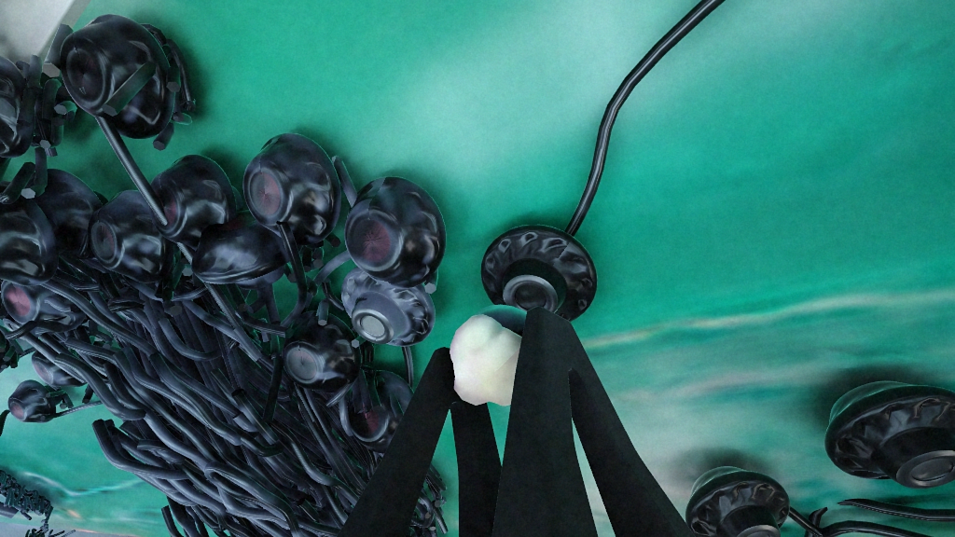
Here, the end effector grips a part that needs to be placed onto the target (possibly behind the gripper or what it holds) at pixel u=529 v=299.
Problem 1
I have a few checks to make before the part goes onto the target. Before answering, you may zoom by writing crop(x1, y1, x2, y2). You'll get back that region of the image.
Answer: crop(440, 230, 620, 410)
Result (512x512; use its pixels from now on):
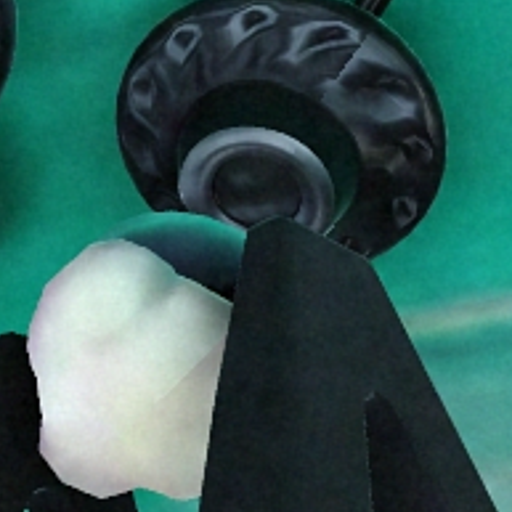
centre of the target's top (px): (255,196)
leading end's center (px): (198,318)
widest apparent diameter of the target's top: 163 px
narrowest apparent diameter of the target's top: 129 px
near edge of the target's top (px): (278,132)
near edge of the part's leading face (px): (230,225)
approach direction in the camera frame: [0.30, -0.51, 0.81]
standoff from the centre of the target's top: 22.9 mm
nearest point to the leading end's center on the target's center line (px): (208,329)
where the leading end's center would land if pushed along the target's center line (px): (246,186)
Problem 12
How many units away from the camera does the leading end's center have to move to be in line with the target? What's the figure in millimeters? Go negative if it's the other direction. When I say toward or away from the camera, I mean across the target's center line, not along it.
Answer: 0.9
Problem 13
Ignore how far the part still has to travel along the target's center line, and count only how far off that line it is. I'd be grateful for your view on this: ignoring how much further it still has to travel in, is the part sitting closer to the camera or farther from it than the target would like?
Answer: closer
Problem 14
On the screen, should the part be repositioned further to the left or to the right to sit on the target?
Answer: It should be repositioned further to the right.
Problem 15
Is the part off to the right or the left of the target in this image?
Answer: The left
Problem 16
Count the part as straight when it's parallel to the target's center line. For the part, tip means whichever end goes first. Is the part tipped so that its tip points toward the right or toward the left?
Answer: Its tip points toward the right.
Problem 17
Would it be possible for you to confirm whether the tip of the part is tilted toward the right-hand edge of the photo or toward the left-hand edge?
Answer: It is tilted toward the right-hand edge.
